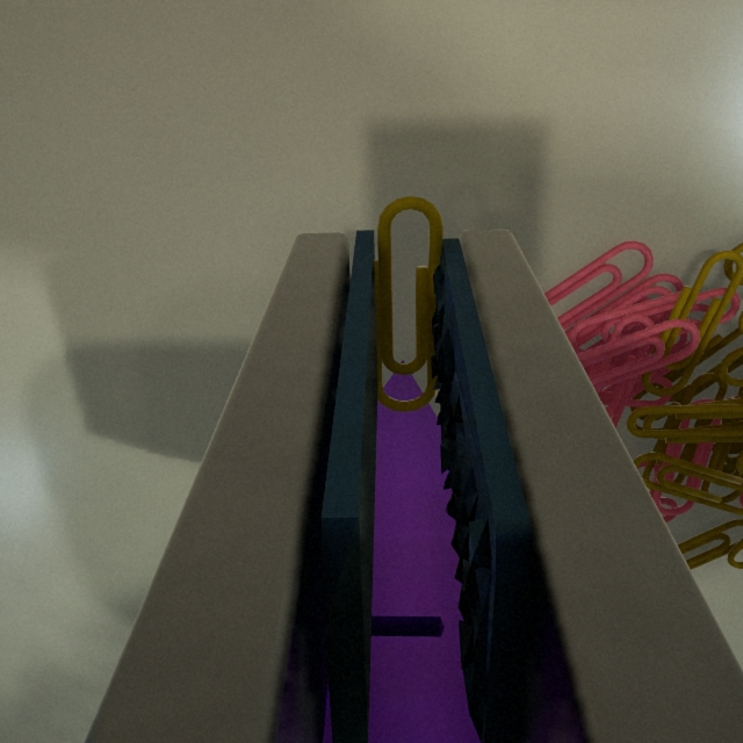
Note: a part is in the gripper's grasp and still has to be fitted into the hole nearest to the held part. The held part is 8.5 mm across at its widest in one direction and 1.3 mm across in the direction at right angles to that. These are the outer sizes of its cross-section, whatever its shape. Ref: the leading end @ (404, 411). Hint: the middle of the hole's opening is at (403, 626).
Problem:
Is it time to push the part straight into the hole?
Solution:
Not yet. Swing the part's tail end 3 degrees away from the viewer, pivoting on its leading end. Move the part 16.9 mm toward the viewer. Then push it straight in.
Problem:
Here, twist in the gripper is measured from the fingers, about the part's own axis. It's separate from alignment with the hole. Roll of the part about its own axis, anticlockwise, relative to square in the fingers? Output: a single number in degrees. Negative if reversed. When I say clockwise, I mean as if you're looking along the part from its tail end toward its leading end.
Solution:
0
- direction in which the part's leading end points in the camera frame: [0.03, 0.80, 0.60]
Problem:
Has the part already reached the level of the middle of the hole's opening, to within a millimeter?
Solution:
no
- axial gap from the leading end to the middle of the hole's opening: 21.0 mm
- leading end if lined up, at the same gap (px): (403, 503)
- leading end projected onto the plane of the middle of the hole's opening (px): (404, 528)
